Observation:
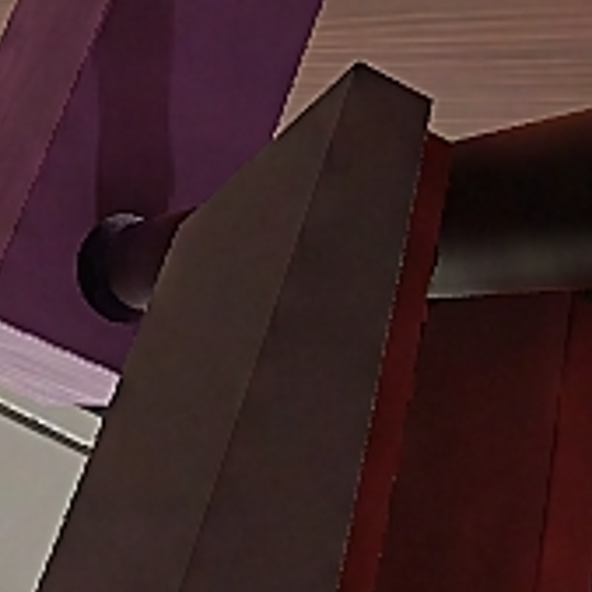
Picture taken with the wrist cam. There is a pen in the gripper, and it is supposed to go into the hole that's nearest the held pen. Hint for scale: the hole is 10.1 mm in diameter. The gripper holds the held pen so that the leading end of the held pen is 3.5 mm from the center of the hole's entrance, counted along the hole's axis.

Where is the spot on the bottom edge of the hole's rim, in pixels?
[136, 323]

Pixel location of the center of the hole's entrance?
[127, 269]

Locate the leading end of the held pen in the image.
[144, 265]

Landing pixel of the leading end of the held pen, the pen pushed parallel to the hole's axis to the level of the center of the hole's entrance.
[129, 267]

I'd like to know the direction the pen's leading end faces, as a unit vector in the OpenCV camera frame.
[-0.34, 0.15, 0.93]

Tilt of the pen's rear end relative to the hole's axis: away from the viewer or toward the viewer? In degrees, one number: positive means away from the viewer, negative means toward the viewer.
-6.5

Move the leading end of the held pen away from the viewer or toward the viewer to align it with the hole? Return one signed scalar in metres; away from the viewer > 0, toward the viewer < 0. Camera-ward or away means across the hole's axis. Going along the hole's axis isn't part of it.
-0.0003

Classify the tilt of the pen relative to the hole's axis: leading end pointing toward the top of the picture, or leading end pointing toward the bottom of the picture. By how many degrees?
up, 0.5°
